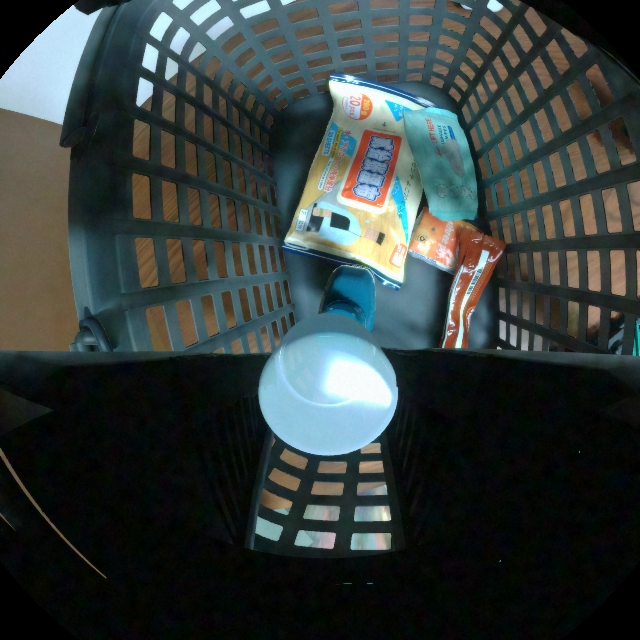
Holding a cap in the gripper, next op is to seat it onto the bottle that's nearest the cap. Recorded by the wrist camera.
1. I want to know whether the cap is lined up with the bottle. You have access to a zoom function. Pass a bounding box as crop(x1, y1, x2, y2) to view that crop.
crop(230, 240, 440, 450)
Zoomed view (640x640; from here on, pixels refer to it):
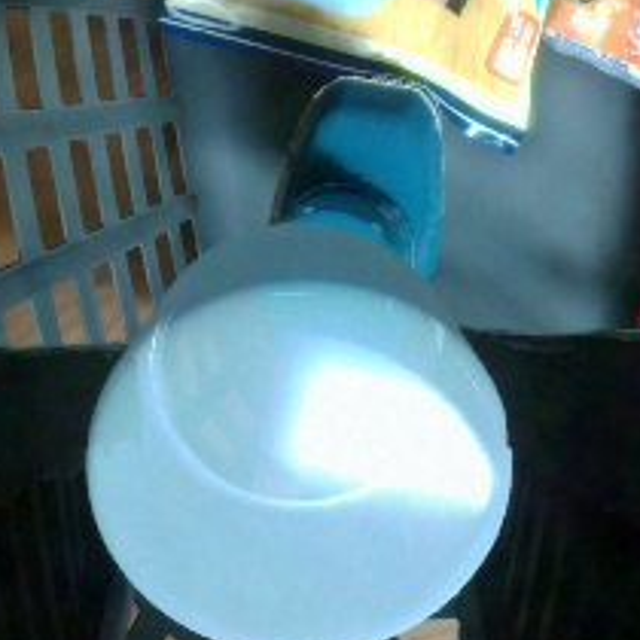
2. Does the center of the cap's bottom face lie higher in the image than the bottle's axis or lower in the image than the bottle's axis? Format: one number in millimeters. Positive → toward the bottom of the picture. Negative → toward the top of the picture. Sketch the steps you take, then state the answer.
Leading end at (300,375), bottle at (326,283)
Gap along the axis ≈ 61.5 mm
Pushed straight on, it lands at (357,255)
Its miss has a component of 29.4 px toward the top of the picture
Scale that way ≈ 5.53 px/mm
Offset = 29.4 / 5.53 = 5.3 mm
Final answer: -5.3
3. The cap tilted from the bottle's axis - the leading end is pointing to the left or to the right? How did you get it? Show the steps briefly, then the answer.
Leading end at (300,375)
20 mm back along its center line: (299,456)
If it were straight, that would be at (260,457)
The difference has a component of 38.2 px to the right
At about 11.9 px/mm, that's 38.2 / 11.9 = 3.2 mm
Its rear end leans asin(3.2 / 20) = 9° that way, so its leading end points to the left
Final answer: left
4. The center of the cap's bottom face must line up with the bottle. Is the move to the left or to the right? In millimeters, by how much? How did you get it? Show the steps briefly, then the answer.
Leading end at (300,375), bottle at (326,283)
Gap along the axis ≈ 61.5 mm
Pushed straight on, it lands at (357,255)
Its miss has a component of 30.6 px to the right
Scale that way ≈ 5.64 px/mm
Offset = 30.6 / 5.64 = 5.4 mm
Final answer: left, 5.4 mm
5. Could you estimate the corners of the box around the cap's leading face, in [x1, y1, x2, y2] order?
[145, 221, 455, 512]
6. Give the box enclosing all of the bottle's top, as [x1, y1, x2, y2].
[256, 212, 398, 351]
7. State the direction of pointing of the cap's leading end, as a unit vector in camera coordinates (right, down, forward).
[0.03, -0.19, 0.98]
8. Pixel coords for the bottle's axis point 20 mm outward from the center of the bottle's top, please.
(309,313)
